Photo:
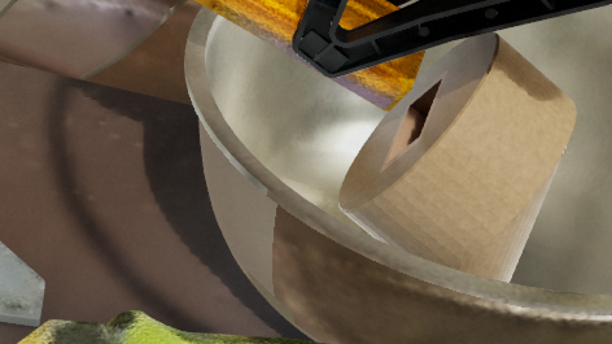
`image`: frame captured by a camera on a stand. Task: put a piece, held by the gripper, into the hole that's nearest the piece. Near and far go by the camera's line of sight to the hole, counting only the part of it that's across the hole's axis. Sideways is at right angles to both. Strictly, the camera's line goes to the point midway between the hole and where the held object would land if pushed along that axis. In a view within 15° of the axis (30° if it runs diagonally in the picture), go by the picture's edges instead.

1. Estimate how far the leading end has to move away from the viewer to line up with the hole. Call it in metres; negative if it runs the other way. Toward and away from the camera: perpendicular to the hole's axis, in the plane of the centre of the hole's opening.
-0.0042

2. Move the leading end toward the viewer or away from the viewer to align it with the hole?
Toward

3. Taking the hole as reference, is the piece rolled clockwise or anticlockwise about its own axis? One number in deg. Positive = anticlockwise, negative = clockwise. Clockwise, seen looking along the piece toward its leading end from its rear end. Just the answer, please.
-14

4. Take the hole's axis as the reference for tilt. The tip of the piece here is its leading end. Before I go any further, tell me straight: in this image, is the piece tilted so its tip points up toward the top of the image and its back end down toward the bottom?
Yes

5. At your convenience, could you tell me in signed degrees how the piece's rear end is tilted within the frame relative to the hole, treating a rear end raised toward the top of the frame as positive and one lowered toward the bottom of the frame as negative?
-8°

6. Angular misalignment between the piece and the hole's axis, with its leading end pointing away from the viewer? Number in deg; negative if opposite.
-3

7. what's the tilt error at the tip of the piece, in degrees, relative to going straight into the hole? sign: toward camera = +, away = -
+3°
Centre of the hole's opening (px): [414, 120]
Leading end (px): [413, 73]
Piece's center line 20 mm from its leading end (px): [349, 33]
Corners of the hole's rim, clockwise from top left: [409, 105], [442, 78], [419, 136], [385, 163]
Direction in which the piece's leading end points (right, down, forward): [0.86, 0.51, 0.11]
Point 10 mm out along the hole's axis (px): [386, 96]

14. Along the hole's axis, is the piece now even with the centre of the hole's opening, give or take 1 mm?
No
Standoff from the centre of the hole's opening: 0.0075 m
